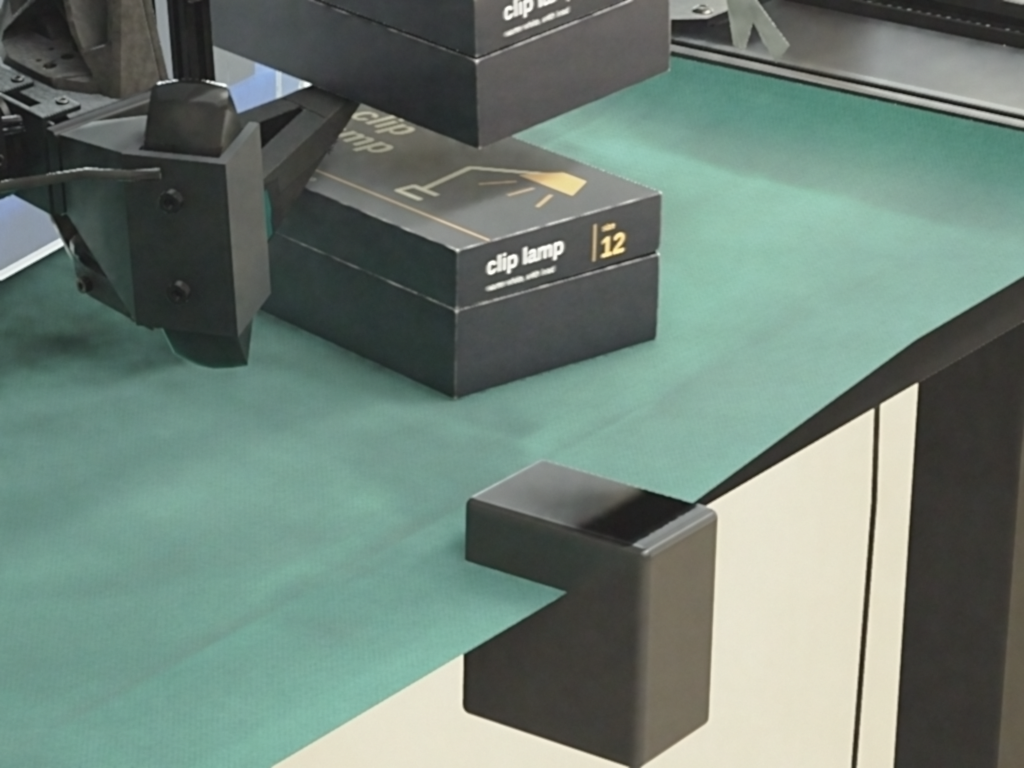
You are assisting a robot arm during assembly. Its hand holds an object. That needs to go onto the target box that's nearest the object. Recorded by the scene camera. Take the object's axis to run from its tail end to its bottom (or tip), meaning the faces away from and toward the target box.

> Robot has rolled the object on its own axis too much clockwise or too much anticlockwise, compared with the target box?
anticlockwise

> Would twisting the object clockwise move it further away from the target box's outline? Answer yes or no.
No

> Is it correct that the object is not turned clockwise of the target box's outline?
Yes

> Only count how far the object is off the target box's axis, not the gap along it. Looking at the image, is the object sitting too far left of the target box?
No

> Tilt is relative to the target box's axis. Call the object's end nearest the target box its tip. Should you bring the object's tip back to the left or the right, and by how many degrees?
The left, 2.4°

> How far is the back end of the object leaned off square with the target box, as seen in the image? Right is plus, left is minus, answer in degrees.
-2.4°

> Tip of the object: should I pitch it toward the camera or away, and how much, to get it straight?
Toward, 5.5°

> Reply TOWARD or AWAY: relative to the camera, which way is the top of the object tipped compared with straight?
TOWARD

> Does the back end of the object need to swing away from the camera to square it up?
Yes

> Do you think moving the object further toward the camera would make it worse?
No
